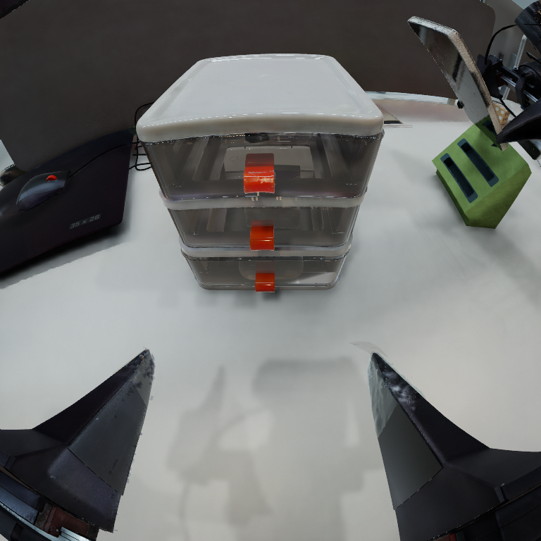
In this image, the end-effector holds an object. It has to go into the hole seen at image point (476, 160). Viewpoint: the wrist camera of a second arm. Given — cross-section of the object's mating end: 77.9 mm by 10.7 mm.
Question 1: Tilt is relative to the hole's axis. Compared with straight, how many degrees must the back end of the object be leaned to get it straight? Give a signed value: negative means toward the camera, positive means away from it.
+6°

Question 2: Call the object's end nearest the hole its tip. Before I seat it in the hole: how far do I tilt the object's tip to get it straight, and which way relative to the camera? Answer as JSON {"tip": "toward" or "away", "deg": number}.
{"tip": "toward", "deg": 6}

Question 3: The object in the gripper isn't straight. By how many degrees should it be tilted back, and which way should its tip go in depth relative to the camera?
6°, tip toward the camera

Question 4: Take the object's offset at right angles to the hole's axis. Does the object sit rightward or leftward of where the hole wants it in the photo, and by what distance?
Rightward, 35 mm

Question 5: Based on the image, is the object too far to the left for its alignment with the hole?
No

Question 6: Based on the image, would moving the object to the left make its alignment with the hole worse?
No

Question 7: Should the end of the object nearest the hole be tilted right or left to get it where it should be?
right

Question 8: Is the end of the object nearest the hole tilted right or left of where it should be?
left

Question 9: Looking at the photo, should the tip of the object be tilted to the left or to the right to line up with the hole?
To the right.

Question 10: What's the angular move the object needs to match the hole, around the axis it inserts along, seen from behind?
2 degrees clockwise

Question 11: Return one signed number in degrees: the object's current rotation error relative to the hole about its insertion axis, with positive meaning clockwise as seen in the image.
-2

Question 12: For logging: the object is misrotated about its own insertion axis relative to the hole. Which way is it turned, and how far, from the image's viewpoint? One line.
counterclockwise 2 degrees

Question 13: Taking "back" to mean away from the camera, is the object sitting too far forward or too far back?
too far back

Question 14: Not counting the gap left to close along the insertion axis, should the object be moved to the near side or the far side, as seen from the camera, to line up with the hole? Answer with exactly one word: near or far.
near

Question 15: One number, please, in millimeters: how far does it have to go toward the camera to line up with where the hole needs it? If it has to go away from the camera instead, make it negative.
+7 mm
